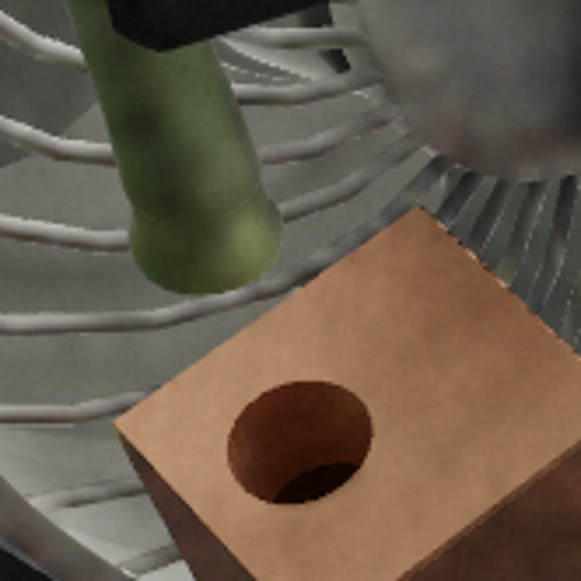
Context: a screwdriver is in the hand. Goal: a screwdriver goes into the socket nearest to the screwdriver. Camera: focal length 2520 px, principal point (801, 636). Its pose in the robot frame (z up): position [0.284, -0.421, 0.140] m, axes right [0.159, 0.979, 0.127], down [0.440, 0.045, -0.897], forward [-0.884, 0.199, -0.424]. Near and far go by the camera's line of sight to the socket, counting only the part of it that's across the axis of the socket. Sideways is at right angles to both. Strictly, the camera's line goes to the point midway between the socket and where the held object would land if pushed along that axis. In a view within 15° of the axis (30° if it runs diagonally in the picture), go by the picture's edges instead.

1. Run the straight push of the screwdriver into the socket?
Not yet. Swing the screwdriver's tail end 5 deg left and 3 deg towards the camera, pivoting on its leading end. Move the screwdriver 3.2 mm towards the camera. Then guide it straight in.
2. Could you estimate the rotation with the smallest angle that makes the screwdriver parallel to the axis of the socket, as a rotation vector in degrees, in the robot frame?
[3, 5, -1]
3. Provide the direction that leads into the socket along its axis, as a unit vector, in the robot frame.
[-0.57, 0.24, -0.78]
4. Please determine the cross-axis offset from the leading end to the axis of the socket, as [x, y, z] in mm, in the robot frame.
[2.5, 1.5, -1.4]
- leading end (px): (214, 253)
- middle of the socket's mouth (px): (300, 442)
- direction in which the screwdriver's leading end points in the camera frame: [0.00, 0.54, 0.84]
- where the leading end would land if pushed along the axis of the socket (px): (282, 413)
